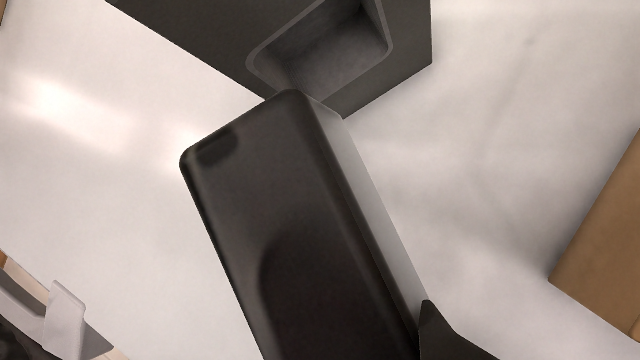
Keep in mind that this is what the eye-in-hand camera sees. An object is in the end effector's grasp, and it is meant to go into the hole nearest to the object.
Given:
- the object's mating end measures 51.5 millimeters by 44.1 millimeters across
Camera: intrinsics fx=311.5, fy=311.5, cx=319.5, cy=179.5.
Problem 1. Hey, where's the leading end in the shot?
(265, 128)
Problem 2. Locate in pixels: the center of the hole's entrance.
(329, 56)
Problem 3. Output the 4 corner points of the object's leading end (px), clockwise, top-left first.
(171, 154), (288, 79), (334, 109), (253, 156)
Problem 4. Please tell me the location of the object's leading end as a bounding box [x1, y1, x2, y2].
[171, 79, 334, 156]
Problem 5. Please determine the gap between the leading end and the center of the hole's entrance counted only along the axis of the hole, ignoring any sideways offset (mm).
23.6 mm
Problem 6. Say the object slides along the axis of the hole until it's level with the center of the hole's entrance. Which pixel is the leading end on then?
(240, 74)
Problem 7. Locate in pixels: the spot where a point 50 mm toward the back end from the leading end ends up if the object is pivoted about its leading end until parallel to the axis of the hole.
(330, 264)
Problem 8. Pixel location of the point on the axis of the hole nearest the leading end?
(355, 103)
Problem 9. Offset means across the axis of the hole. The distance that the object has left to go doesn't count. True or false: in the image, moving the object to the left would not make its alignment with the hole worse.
False
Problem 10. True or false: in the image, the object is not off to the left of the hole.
False
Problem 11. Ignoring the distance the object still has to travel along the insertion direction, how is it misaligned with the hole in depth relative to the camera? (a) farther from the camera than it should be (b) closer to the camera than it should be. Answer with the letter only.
b
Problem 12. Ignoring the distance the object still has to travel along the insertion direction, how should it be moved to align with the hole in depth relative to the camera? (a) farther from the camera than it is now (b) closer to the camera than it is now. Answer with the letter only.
a
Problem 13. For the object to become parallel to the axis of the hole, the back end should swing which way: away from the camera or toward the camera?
toward
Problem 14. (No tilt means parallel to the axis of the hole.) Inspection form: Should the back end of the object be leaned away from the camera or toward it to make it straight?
The back end should be leaned 10° toward the camera.
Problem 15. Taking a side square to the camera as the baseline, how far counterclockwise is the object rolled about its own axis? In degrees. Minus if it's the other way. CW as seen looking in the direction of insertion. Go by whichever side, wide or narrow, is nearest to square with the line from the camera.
21
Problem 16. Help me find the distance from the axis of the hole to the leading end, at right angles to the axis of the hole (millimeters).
37.8 mm
